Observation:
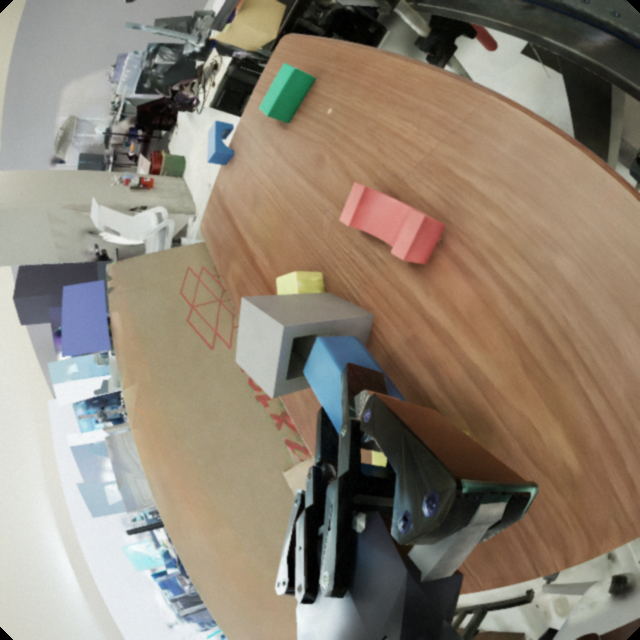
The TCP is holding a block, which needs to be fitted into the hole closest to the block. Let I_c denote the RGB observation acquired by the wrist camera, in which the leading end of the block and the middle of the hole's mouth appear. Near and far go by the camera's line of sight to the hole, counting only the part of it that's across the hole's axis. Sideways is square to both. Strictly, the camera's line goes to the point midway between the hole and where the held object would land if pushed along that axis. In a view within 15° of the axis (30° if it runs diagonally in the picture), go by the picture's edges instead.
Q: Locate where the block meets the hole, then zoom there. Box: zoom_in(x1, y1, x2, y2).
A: zoom_in(270, 300, 390, 420)
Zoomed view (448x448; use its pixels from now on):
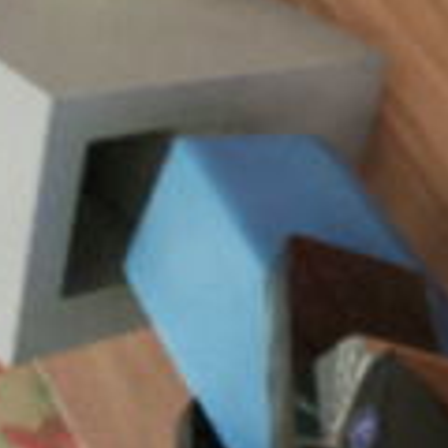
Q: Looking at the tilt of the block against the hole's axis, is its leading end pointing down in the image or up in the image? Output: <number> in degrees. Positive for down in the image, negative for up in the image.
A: -18.2
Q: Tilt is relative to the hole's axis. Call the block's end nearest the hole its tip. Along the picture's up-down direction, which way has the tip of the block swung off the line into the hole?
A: Upward
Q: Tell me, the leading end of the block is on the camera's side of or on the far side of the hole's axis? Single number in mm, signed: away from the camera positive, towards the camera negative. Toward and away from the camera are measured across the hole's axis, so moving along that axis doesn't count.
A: 1.1
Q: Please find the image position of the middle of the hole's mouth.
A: (143, 208)
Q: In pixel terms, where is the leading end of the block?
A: (221, 198)
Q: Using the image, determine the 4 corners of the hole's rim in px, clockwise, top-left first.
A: (86, 141), (225, 118), (192, 265), (59, 300)
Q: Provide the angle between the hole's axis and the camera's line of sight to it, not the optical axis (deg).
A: 50.3°
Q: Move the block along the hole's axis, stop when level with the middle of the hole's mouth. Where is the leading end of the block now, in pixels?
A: (176, 168)
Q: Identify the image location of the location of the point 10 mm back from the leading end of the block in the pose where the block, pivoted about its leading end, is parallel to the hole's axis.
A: (263, 226)
